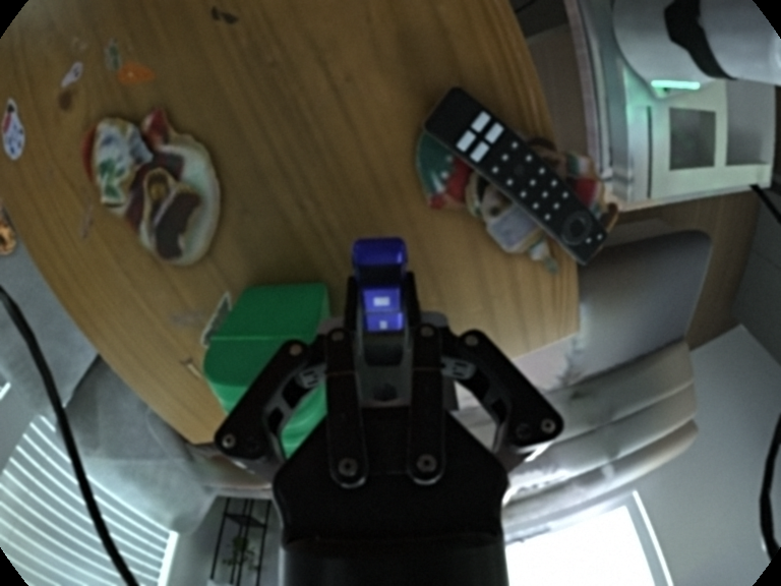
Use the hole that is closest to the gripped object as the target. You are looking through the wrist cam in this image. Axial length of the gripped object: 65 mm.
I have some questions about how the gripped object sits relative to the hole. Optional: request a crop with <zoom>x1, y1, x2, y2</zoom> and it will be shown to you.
<zoom>250, 190, 480, 420</zoom>
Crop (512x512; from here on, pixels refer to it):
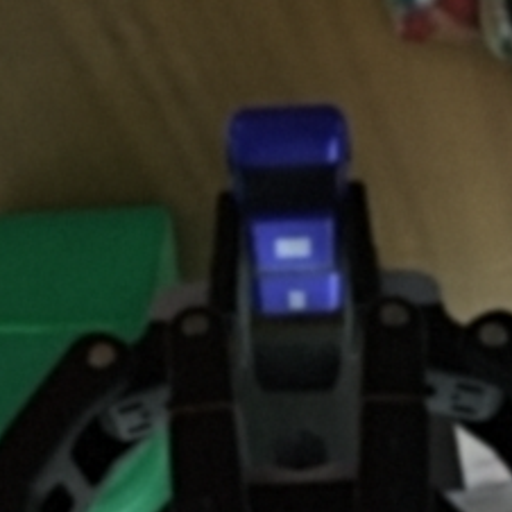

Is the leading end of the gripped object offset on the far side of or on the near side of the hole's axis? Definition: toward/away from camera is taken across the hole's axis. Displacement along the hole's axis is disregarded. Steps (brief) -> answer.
Leading end at (297, 305), hole at (296, 367)
Gap along the axis ≈ 34.8 mm
Pushed straight in, it lands at (299, 374)
Its miss has a component of 7.4 px to the near side
Scale that way ≈ 2.66 px/mm
Offset = 7.4 / 2.66 = 2.8 mm
Answer: near side

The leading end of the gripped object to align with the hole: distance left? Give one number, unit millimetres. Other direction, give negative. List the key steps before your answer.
Leading end at (297, 305), hole at (296, 367)
Gap along the axis ≈ 34.8 mm
Pushed straight in, it lands at (299, 374)
Its miss has a component of 2.7 px right
Scale that way ≈ 3.2 px/mm
Offset = 2.7 / 3.2 = 0.8 mm
Answer: 0.8

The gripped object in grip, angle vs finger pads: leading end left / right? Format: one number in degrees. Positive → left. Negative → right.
0

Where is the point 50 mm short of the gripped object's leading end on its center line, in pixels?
(289, 164)

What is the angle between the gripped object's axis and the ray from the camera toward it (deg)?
39 deg

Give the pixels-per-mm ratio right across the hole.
3.2

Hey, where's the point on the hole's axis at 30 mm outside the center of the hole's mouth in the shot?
(294, 308)

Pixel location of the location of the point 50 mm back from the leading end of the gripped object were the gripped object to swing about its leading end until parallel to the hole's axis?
(294, 164)

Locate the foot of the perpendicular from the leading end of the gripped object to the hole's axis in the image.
(294, 297)
